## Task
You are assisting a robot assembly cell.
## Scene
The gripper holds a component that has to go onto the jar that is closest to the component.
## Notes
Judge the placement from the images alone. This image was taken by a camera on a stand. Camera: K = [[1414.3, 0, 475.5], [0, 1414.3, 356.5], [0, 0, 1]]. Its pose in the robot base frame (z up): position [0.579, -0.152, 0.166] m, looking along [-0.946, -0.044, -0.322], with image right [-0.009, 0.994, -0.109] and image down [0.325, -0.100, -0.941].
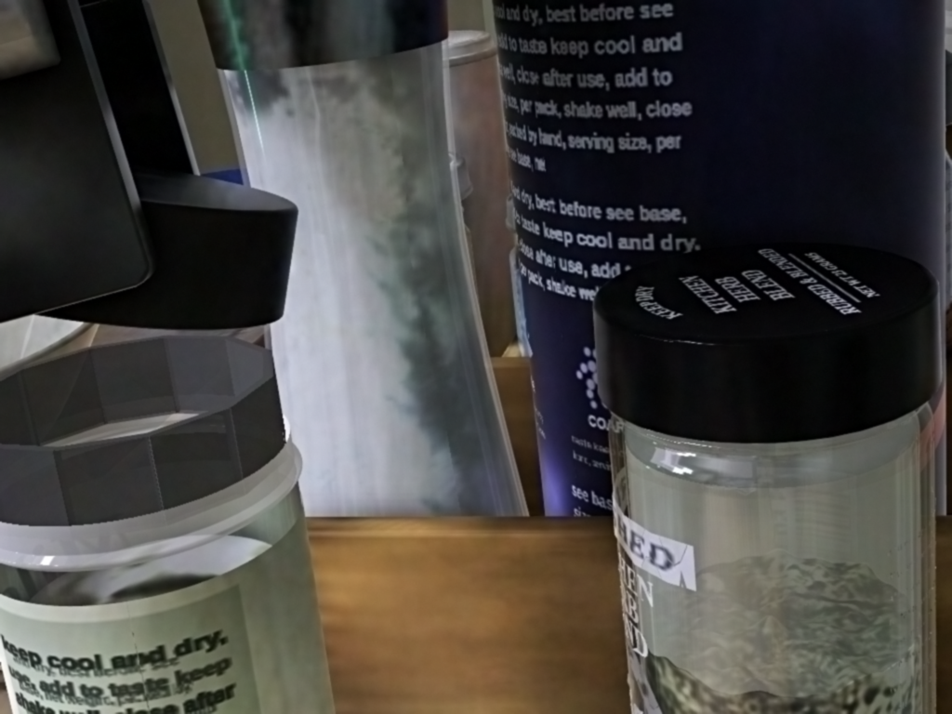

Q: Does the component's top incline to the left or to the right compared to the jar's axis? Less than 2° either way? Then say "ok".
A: Right
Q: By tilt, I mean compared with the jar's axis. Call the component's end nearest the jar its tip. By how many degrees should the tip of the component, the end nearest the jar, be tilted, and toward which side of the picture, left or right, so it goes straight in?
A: 18° to the right
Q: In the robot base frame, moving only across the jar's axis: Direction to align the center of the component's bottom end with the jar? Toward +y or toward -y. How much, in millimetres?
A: 0.2 mm +y
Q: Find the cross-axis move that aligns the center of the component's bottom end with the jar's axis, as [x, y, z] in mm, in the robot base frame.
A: [2.4, 0.2, 0.0]
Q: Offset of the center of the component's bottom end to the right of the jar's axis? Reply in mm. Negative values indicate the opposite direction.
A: +0.5
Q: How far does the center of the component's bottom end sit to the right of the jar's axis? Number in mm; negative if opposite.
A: +0.5
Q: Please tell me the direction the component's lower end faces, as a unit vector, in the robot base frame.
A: [0.15, -0.27, -0.95]
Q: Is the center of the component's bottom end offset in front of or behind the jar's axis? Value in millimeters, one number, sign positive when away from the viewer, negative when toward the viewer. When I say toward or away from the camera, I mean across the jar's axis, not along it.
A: +2.4
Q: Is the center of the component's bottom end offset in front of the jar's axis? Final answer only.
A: No
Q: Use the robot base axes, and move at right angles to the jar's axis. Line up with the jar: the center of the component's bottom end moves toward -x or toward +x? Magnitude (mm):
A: 2.4 mm +x
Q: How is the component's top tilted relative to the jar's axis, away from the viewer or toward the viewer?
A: Away
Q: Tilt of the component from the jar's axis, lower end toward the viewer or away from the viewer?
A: Toward
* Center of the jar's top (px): (115, 387)
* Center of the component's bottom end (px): (99, 288)
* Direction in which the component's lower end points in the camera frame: [-0.17, 0.97, 0.18]
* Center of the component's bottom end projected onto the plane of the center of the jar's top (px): (118, 381)
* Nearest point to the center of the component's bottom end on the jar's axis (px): (96, 293)
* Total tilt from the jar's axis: 18°
